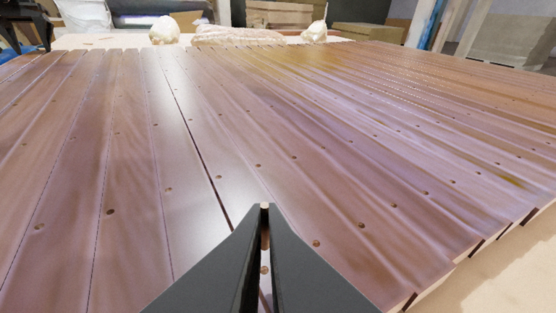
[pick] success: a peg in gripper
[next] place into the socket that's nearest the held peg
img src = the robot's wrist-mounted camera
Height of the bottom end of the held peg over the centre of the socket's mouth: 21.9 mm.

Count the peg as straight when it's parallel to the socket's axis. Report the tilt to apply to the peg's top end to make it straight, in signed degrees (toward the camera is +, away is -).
+4°

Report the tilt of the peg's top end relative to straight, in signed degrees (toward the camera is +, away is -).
-4°

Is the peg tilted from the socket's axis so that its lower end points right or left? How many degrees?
right, 1°

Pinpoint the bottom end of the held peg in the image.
x=264, y=247

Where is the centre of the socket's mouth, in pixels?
x=264, y=270

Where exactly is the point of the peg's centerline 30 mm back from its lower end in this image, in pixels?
x=264, y=205

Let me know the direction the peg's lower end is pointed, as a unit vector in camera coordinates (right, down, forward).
[-0.03, 0.86, 0.50]

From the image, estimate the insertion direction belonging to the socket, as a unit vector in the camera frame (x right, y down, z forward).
[-0.05, 0.83, 0.56]

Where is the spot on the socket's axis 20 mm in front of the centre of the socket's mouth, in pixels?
x=264, y=250

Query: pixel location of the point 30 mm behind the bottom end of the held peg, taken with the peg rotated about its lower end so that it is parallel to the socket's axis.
x=265, y=208

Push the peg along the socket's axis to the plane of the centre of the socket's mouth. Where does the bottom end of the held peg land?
x=263, y=269

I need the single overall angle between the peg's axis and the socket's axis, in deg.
4°
